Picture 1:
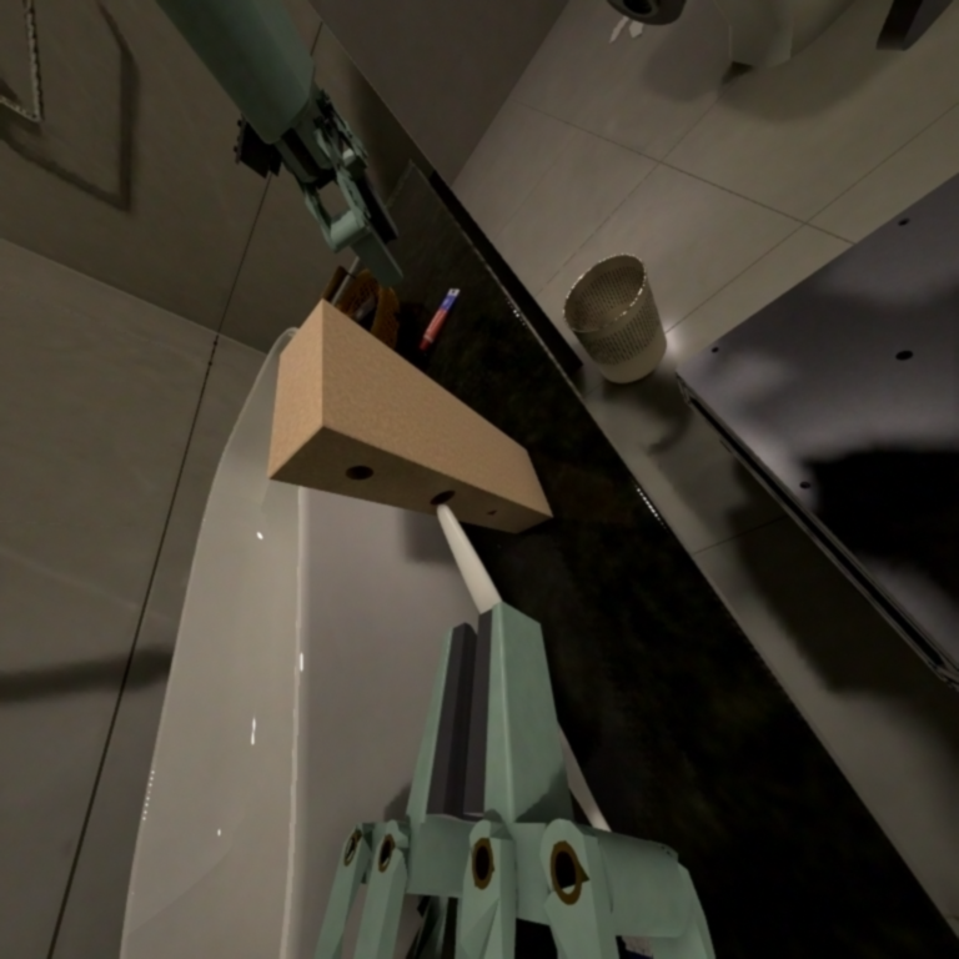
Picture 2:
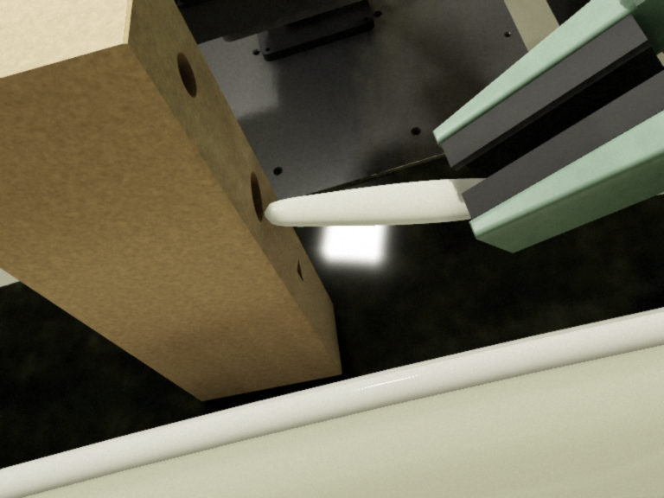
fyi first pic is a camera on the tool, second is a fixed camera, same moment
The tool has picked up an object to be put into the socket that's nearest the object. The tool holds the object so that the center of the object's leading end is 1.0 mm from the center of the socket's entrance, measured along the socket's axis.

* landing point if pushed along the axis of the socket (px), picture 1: (439, 503)
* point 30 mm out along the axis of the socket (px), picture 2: (372, 168)
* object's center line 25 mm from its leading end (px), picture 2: (360, 206)

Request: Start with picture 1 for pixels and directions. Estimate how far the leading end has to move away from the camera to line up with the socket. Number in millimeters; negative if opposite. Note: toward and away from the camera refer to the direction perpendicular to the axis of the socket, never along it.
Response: -4.6
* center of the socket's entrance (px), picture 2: (256, 196)
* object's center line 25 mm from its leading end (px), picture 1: (465, 555)
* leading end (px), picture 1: (440, 504)
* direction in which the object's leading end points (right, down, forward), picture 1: [-0.46, -0.86, 0.21]

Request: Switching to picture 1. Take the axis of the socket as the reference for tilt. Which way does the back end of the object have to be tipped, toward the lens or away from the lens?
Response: Toward the lens

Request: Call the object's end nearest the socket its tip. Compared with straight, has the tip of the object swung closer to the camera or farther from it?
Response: closer
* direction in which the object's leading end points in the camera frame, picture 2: [-0.98, 0.09, -0.18]
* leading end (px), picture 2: (264, 214)
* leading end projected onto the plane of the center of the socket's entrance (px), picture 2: (260, 215)

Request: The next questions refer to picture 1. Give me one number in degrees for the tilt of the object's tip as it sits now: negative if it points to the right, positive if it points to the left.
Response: +14.0°

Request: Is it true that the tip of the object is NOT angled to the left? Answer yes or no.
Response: no

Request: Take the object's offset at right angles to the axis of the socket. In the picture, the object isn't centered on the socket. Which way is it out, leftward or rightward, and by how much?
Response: Leftward, 1.7 mm

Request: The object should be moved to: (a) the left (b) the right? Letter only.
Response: b
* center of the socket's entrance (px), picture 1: (442, 497)

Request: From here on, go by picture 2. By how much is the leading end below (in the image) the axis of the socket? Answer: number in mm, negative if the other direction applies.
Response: 4.9
